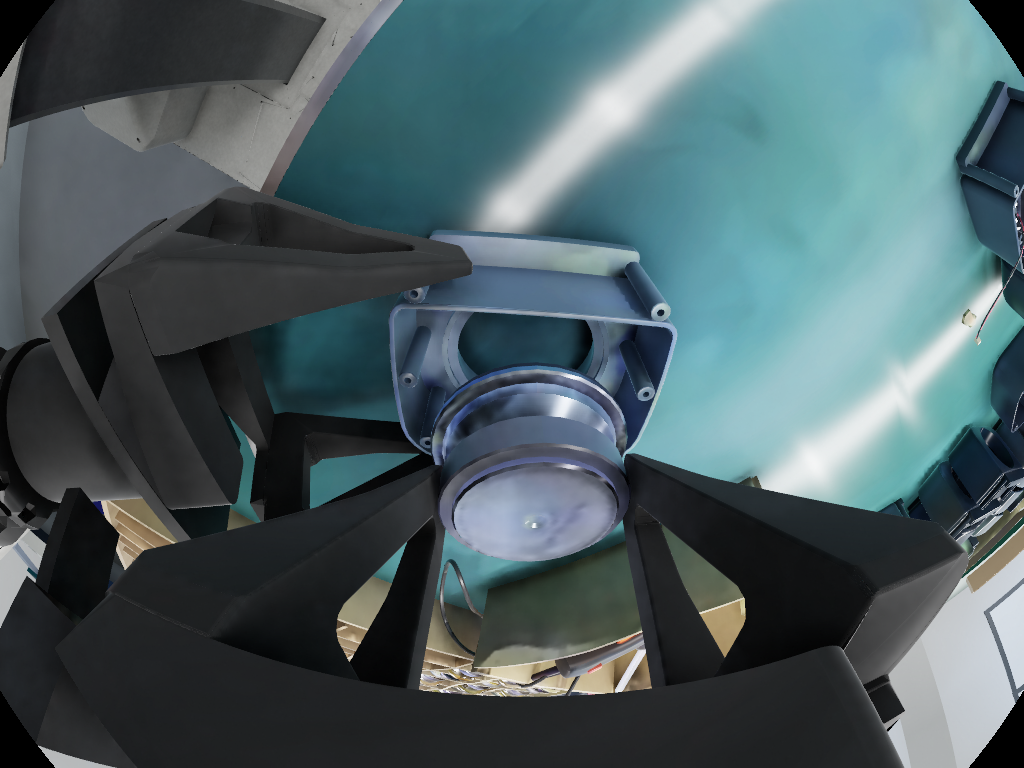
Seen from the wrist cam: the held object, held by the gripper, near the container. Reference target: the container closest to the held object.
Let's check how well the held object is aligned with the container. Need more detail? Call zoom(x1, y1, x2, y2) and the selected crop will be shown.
zoom(320, 140, 810, 630)
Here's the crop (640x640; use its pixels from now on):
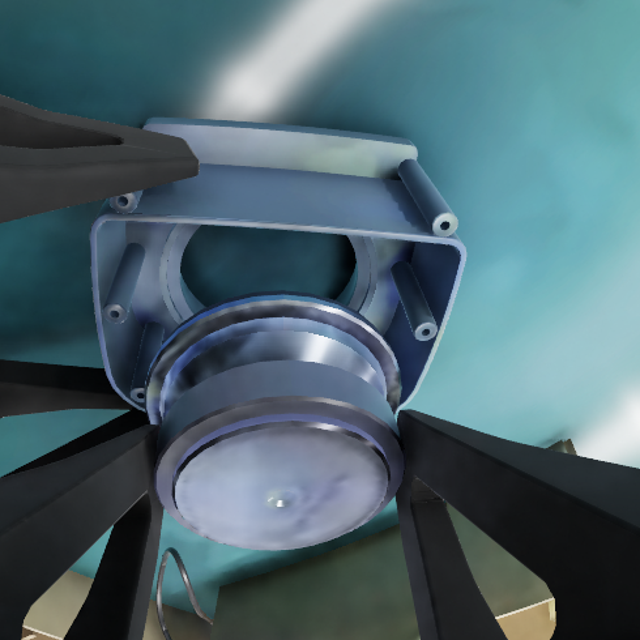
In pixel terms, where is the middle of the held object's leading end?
[273, 395]
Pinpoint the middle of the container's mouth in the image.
[272, 340]
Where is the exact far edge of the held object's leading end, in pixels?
[276, 472]
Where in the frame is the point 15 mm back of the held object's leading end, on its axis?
[278, 450]
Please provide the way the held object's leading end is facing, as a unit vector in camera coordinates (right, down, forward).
[-0.03, -0.58, 0.81]
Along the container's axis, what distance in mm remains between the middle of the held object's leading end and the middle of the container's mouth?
14.4 mm
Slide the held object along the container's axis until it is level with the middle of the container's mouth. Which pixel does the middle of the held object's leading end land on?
[270, 350]
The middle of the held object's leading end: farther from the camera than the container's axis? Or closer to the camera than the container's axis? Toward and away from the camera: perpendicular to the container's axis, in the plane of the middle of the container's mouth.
Farther
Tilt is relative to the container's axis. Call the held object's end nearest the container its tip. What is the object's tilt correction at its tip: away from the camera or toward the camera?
The tip needs 2° toward the camera.
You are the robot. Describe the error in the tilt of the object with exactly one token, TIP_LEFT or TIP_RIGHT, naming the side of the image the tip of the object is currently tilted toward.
TIP_LEFT
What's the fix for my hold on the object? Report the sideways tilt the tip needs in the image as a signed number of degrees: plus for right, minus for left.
2°
